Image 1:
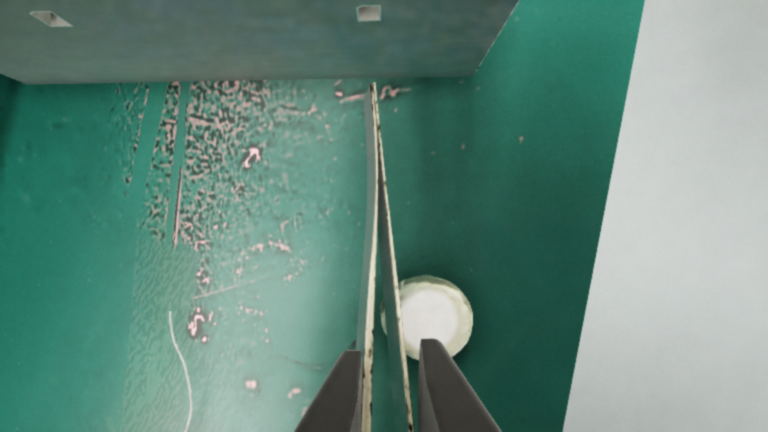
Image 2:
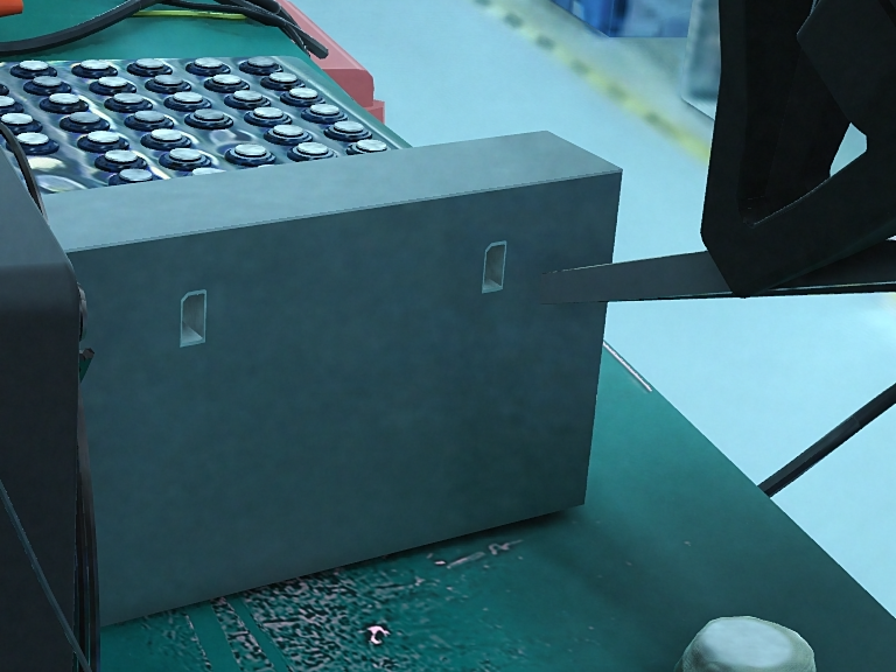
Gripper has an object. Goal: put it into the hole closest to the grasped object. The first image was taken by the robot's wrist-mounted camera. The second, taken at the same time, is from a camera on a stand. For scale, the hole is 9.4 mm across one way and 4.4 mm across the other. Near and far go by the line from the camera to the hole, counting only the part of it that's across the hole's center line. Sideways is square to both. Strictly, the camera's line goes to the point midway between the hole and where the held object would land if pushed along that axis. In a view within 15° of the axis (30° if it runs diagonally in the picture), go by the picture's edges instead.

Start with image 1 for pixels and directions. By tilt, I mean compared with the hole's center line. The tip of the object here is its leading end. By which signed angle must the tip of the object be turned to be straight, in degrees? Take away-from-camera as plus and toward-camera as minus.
-22°
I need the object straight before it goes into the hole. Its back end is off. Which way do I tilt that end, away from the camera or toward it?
Away from the camera.
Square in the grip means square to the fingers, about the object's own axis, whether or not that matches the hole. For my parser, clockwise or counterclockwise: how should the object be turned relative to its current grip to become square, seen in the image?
counterclockwise
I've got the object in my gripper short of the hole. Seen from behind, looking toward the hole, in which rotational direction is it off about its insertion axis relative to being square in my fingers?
Clockwise
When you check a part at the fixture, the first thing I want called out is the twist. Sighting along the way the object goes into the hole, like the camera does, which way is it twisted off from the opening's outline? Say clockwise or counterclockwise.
clockwise
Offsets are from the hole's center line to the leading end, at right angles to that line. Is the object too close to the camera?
Yes.
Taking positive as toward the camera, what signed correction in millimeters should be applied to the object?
-2 mm
